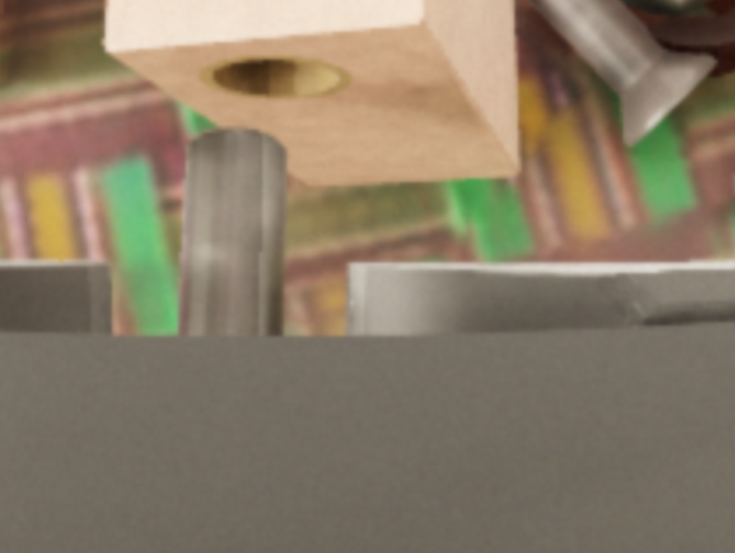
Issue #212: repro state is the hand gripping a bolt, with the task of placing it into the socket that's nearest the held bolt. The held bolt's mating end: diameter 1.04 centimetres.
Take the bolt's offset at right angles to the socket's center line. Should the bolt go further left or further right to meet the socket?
right
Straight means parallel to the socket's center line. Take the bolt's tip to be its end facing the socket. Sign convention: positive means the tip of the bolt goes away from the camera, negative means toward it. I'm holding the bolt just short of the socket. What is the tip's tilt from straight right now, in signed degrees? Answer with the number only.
4
